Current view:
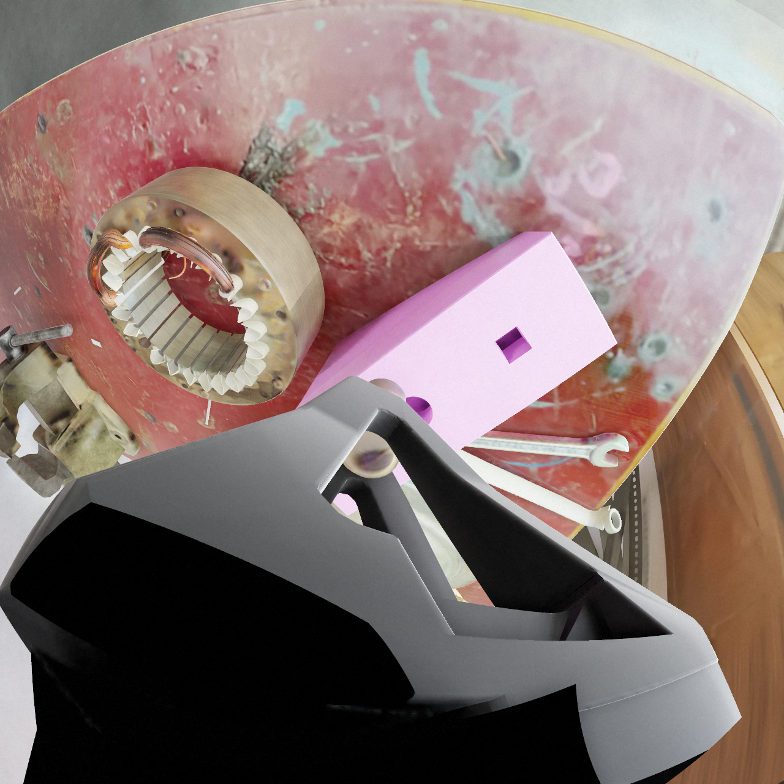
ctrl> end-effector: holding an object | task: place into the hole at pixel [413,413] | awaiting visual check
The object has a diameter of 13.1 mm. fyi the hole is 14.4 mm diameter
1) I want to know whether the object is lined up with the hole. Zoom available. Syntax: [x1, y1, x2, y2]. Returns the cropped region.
[270, 210, 530, 470]
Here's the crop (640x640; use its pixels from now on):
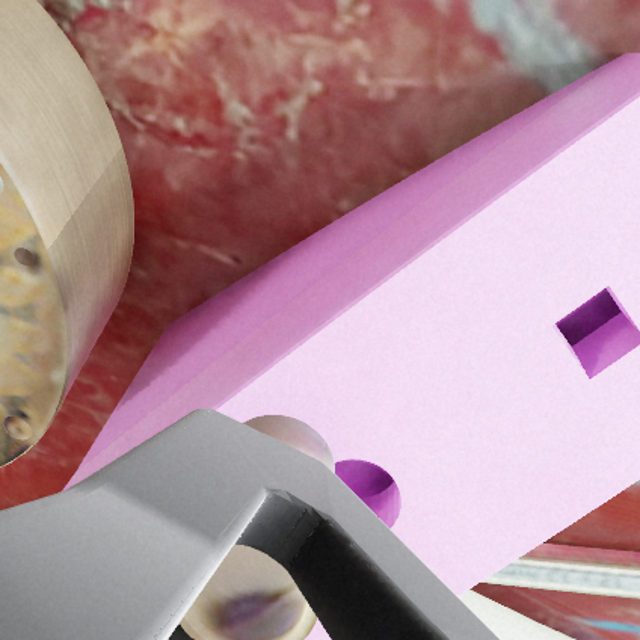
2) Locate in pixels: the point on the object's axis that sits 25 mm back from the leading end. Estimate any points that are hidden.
[247, 588]
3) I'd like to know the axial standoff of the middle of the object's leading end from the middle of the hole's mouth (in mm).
36 mm
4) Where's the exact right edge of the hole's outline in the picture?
[400, 510]
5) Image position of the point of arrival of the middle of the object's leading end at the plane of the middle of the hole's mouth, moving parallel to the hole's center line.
[305, 367]
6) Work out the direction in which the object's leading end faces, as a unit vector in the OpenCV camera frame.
[0.08, -0.40, 0.91]
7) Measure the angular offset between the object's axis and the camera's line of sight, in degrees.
26 degrees
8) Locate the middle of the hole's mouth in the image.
[354, 502]
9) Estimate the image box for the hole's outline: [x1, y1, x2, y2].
[307, 459, 401, 543]
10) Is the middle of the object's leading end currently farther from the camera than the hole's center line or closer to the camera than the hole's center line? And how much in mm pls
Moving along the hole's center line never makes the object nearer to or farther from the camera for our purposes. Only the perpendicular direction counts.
Closer, 20 mm
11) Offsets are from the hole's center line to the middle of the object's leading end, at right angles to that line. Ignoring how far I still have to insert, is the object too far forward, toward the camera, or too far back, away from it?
It's too far forward.
